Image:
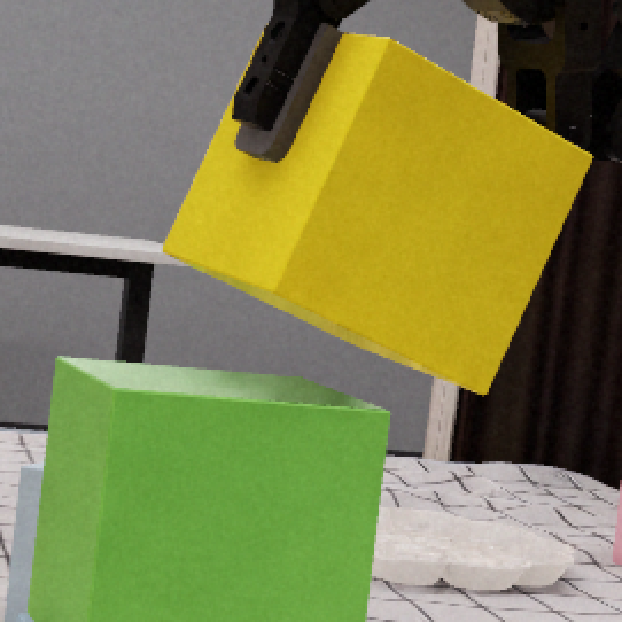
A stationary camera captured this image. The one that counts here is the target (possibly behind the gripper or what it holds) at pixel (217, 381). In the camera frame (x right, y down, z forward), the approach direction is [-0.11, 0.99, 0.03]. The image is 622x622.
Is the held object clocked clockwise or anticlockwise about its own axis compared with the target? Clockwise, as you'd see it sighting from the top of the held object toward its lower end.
anticlockwise
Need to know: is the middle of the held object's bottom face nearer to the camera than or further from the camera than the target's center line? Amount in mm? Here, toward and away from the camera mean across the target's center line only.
Can't tell exactly from this view: somewhere between 5 mm further and 30 mm further. A closer look or another angle would help.
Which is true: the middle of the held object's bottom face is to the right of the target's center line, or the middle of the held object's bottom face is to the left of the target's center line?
right
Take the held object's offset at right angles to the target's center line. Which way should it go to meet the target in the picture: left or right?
Left
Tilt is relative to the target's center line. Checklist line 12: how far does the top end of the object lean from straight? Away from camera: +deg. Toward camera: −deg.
5.5°
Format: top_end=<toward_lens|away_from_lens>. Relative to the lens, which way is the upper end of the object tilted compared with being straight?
top_end=away_from_lens
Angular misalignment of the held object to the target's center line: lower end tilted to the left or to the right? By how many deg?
18.1 degrees left
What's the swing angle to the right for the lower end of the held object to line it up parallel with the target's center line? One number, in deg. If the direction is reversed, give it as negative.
18.1
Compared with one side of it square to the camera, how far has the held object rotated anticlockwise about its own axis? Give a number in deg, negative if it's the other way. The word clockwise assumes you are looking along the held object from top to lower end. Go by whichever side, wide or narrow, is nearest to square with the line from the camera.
29.7
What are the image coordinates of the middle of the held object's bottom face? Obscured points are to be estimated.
x=318, y=322
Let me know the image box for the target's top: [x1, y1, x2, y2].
[54, 355, 393, 409]
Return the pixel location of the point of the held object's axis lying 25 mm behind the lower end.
x=357, y=238
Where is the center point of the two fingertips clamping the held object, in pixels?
x=369, y=214
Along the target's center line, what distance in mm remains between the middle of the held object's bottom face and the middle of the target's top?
17 mm
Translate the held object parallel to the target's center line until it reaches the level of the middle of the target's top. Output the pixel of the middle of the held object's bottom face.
x=311, y=386
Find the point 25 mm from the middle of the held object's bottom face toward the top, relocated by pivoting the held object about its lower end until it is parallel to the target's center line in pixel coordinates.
x=329, y=230
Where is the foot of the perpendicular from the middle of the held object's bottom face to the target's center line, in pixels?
x=224, y=315
